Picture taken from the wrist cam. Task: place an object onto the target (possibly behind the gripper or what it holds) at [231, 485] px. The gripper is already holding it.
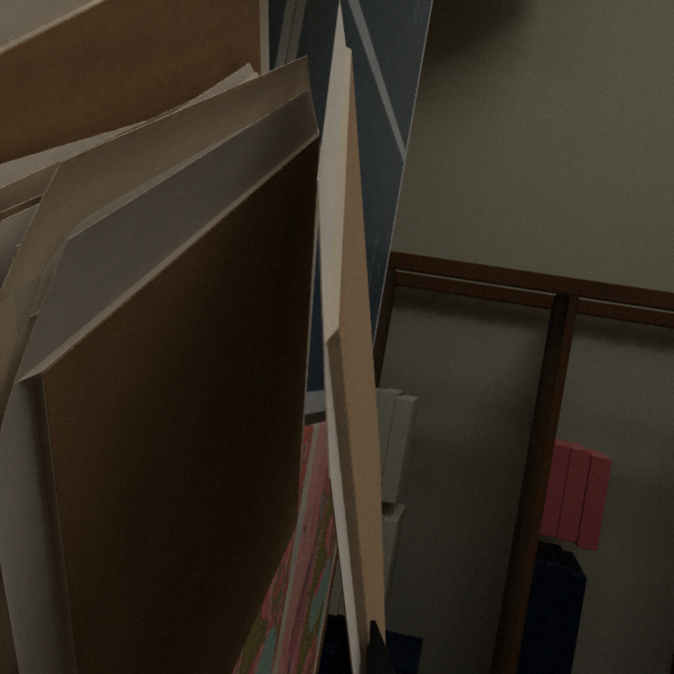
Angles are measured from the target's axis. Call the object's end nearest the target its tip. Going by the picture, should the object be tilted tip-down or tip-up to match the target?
tip-up
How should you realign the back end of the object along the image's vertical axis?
Tilt it down
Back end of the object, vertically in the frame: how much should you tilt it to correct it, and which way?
14°, down
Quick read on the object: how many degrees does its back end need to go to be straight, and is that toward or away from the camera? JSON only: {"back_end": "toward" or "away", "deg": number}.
{"back_end": "toward", "deg": 4}
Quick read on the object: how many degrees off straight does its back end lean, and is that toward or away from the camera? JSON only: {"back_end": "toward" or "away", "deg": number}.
{"back_end": "away", "deg": 4}
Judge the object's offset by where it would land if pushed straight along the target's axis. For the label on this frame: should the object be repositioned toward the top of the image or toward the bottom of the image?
Bottom
